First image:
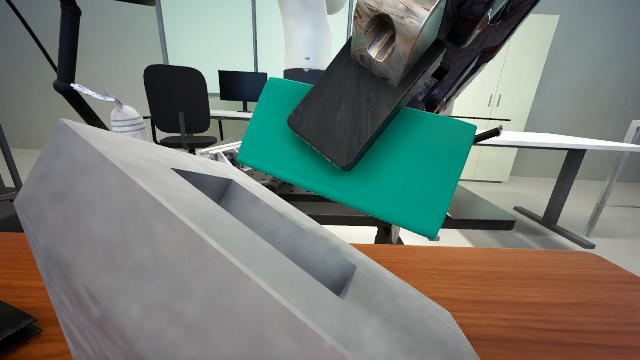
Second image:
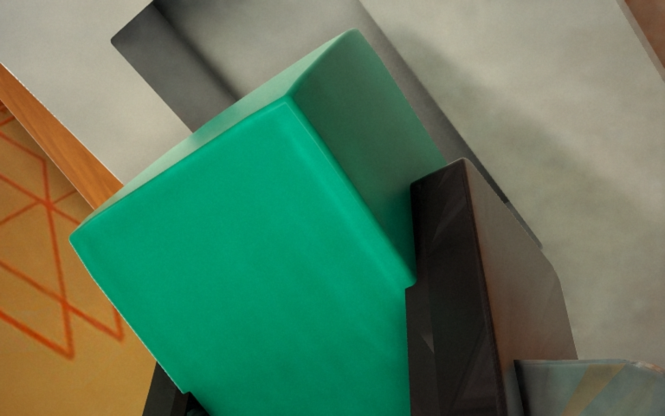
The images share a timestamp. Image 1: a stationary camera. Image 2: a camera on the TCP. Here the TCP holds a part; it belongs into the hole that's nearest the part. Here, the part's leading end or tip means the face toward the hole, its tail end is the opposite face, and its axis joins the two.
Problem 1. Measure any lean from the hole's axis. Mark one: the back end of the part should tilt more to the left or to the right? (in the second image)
right
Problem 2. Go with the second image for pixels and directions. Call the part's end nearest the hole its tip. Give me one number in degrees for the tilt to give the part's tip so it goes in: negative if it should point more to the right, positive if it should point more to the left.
+8°
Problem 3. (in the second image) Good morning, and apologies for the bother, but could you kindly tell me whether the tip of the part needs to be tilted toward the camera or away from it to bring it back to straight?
Toward
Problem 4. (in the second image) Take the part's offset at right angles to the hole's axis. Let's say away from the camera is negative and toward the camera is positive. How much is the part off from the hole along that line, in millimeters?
-7.5 mm
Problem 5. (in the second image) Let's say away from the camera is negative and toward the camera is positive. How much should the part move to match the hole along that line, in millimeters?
+7.5 mm
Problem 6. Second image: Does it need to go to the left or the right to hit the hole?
left
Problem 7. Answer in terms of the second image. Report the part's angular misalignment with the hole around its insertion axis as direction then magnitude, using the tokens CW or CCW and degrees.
CW 2
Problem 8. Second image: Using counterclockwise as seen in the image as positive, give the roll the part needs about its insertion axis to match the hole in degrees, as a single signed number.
2
